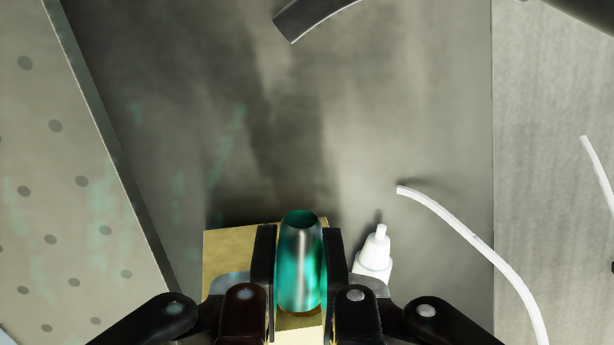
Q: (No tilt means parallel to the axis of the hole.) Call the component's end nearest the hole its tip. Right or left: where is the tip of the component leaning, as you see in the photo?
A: left
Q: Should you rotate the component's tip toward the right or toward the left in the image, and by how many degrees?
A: Toward the right, 2°
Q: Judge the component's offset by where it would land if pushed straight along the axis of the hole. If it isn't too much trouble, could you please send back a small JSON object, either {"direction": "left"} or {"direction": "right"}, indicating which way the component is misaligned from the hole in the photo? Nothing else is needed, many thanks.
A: {"direction": "left"}
